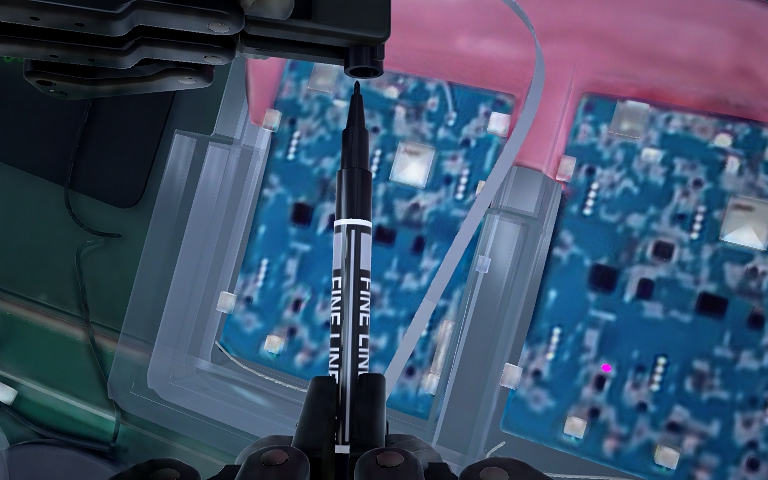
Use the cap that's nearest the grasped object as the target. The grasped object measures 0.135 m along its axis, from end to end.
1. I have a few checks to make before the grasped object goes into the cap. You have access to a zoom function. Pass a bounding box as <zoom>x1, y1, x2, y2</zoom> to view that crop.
<zoom>260, 40, 410, 190</zoom>
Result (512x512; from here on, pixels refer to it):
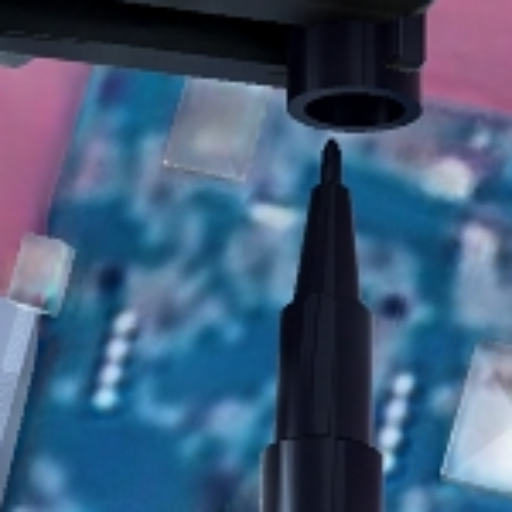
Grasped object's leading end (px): [332, 139]
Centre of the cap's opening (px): [354, 109]
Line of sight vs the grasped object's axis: 64.9 degrees
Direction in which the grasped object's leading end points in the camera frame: [0.02, -0.98, 0.19]
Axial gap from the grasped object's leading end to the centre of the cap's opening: 0.3 cm
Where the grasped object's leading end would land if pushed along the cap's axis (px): [333, 108]
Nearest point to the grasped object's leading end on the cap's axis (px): [353, 140]
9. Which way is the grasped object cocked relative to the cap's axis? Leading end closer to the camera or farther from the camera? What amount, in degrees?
Farther, 6.4 degrees
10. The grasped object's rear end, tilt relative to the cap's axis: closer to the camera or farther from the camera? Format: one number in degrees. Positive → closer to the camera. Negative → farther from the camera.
6.4
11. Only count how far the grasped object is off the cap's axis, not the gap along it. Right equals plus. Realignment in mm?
2 mm
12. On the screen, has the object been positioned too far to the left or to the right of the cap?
It has been positioned too far to the left.
